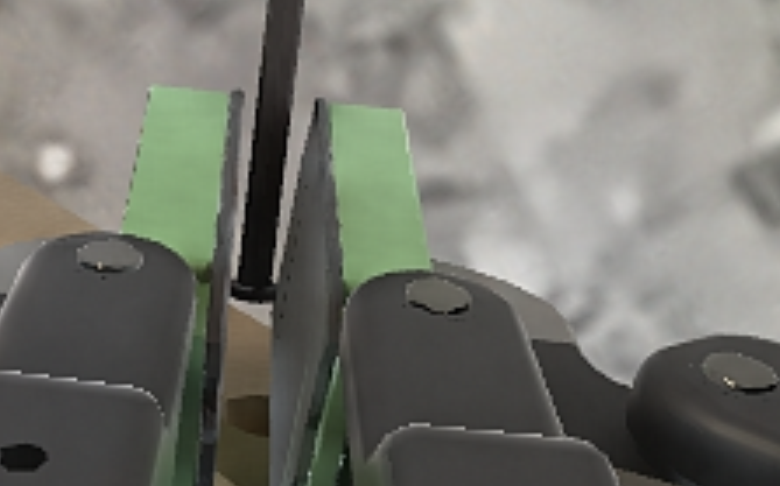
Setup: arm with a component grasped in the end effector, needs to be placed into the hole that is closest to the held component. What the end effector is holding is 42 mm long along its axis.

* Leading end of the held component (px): (252, 296)
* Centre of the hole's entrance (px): (271, 416)
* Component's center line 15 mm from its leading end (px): (269, 144)
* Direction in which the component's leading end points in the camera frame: [-0.10, 0.97, 0.21]
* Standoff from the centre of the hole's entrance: 12.3 mm
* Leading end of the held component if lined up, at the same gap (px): (284, 299)
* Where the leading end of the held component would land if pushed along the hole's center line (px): (239, 413)

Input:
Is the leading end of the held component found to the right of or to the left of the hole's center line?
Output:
Left

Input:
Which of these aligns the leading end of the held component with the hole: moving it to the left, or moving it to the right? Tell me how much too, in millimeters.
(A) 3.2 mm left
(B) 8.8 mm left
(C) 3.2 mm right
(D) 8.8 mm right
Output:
C

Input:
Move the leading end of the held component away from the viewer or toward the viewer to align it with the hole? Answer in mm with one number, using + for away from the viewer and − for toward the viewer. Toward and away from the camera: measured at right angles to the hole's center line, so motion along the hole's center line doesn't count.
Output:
0.3
